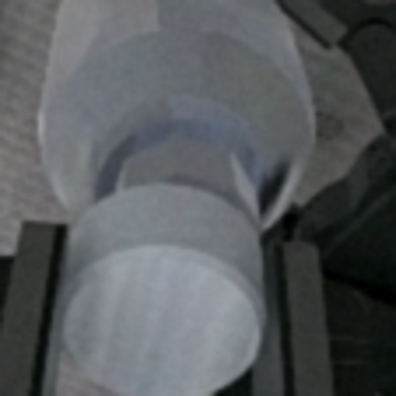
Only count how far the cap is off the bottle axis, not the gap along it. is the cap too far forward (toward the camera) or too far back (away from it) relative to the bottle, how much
too far forward, 2.5 mm
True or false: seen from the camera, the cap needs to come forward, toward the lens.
False
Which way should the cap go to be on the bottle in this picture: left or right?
right
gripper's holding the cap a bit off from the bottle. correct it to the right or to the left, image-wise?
to the right
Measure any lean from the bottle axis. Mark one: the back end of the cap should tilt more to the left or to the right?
right
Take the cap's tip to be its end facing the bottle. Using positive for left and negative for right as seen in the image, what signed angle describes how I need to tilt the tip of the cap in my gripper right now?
3.5°
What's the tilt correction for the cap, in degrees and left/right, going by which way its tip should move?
3.5° left
